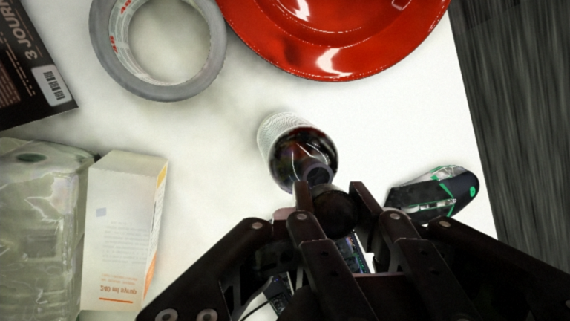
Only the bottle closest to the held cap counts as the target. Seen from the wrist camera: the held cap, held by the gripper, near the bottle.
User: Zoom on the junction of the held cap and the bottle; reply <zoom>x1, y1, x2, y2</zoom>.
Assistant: <zoom>250, 150, 370, 270</zoom>
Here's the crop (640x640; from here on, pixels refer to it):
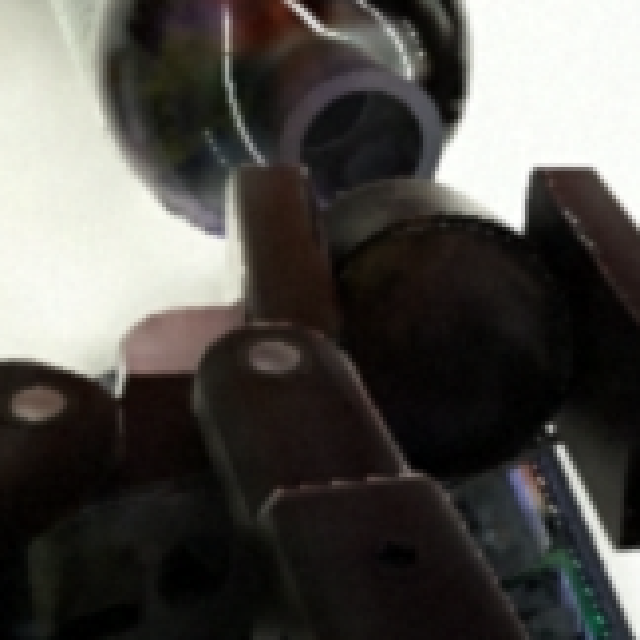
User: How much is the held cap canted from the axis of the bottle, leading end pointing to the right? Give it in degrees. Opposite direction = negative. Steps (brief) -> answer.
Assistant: Leading end at x=401, y=299
20 mm back along its center line: x=442, y=352
If it were straight, that would be at x=468, y=392
The difference has a component of 25.5 px to the left
At about 10.04 px/mm, that's 25.5 / 10.04 = 2.5 mm
Its rear end leans asin(2.5 / 20) = 7° that way, so its leading end points to the right
Answer: 7
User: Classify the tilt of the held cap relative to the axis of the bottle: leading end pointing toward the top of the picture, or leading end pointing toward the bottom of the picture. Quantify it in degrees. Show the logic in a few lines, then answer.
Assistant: Leading end at x=401, y=299
20 mm back along its center line: x=442, y=352
If it were straight, that would be at x=468, y=392
The difference has a component of 39.7 px toward the top of the picture
At about 9.47 px/mm, that's 39.7 / 9.47 = 4.2 mm
Its rear end leans asin(4.2 / 20) = 12° that way, so its leading end points toward the bottom of the picture
Answer: 12° down
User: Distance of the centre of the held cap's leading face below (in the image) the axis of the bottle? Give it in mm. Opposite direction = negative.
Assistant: 2.2
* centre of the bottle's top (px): x=361, y=150
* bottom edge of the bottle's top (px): x=358, y=230
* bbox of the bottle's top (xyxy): [279, 69, 443, 228]
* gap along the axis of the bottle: 38.1 mm
